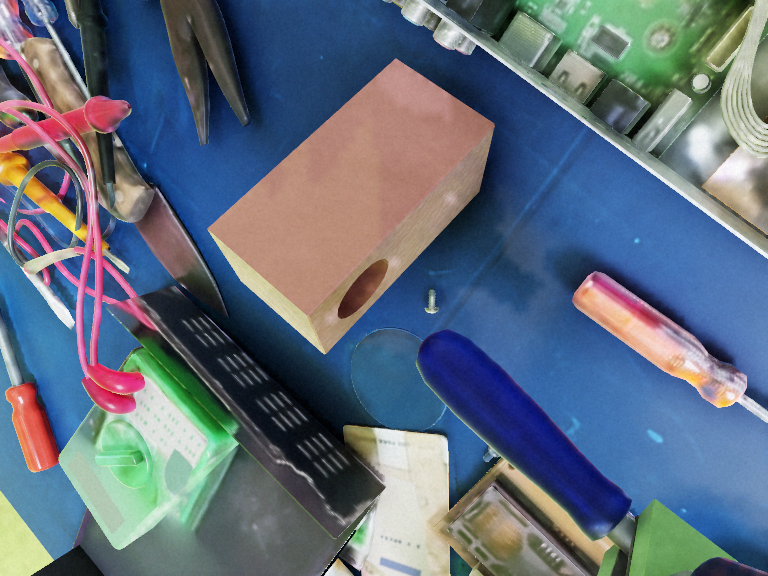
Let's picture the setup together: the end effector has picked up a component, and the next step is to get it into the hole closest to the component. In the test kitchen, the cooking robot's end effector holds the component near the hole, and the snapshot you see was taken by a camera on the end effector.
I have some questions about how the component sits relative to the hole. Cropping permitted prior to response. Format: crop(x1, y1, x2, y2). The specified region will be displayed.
crop(300, 140, 710, 550)
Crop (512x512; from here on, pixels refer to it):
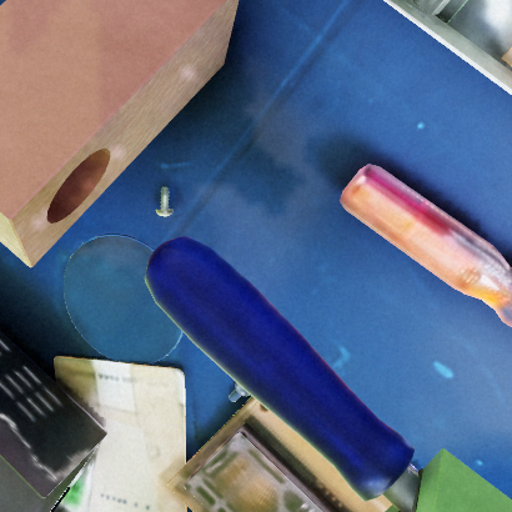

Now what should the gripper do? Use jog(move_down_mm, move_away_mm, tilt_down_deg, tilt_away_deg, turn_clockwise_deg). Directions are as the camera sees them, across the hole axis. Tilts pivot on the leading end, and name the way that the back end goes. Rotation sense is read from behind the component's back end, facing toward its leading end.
jog(0.0, 0.1, -5, 7, 0)

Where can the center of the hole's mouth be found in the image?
(79, 186)

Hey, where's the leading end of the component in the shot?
(159, 251)

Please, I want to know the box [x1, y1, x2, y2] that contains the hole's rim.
[46, 148, 110, 223]

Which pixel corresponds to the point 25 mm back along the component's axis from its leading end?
(234, 324)

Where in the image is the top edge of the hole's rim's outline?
(109, 149)

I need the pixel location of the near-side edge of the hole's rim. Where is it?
(67, 176)

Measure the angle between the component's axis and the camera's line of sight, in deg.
74

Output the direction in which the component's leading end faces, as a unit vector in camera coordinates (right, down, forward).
[-0.66, -0.64, 0.39]

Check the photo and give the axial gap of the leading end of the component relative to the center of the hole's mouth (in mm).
26

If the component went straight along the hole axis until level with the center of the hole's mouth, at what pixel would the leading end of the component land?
(79, 186)
